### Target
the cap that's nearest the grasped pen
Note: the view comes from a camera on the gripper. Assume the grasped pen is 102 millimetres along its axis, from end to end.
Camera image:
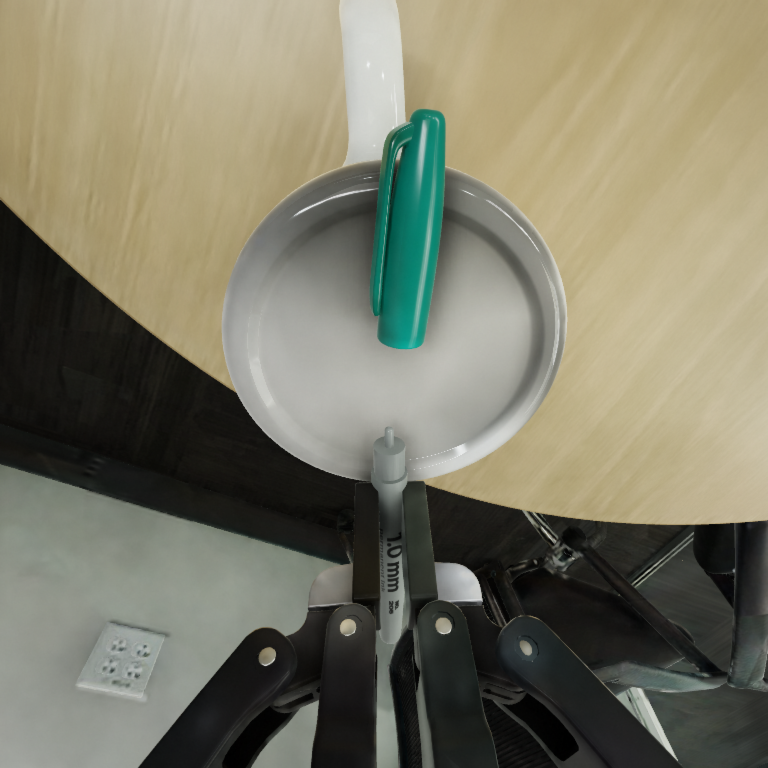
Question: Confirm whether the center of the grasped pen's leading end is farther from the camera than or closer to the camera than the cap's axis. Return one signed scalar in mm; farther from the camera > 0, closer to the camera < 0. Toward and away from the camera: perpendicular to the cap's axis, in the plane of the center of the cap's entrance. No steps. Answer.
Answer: 0.0
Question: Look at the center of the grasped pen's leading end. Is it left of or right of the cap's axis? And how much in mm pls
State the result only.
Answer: Left, 0.2 mm
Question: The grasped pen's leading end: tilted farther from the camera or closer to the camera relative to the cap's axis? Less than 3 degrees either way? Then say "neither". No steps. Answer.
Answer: neither
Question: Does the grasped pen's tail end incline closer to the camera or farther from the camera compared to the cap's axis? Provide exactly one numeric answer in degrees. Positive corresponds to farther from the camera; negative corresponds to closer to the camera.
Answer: -0.4
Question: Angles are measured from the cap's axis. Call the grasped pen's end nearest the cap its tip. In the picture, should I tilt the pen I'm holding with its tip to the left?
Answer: No
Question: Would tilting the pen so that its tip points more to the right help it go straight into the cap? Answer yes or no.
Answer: yes
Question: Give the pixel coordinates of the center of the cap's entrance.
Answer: (400, 339)
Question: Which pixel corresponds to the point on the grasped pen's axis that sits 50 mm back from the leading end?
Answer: (390, 546)
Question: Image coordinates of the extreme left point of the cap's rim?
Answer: (379, 336)
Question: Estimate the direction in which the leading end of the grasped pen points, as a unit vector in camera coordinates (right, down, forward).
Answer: [-0.01, -0.87, -0.50]
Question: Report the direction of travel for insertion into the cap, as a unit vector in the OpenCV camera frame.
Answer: [0.09, -0.86, -0.51]
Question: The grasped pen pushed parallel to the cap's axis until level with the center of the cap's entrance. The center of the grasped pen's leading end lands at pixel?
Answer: (399, 339)
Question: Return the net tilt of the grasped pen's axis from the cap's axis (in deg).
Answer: 6.1 degrees
